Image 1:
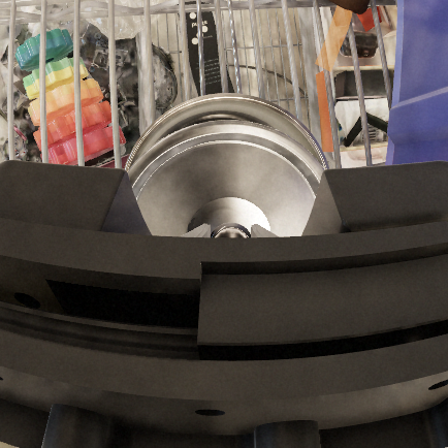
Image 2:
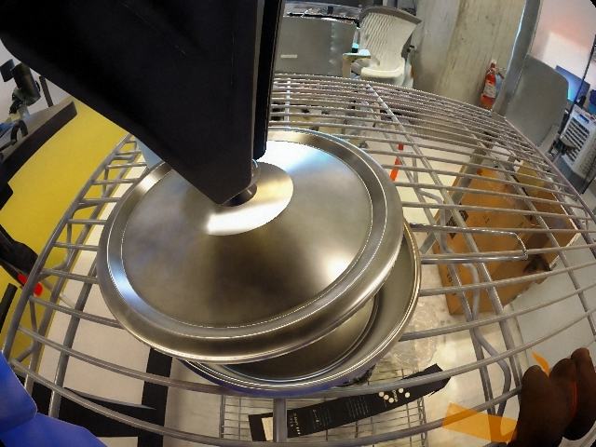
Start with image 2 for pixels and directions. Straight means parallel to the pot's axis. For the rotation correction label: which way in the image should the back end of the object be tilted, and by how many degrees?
Right, 6°

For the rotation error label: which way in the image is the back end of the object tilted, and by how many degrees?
Left, 6°

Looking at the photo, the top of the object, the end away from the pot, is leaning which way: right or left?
left

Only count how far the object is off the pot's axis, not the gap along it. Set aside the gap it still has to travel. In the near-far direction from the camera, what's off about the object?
It's too far from the camera.

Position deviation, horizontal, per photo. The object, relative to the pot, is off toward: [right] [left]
Left

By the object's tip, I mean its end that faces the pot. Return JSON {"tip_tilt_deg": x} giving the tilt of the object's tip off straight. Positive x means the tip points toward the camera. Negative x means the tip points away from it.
{"tip_tilt_deg": 3}

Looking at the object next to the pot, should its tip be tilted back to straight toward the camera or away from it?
Its tip should be tilted back away from the camera.
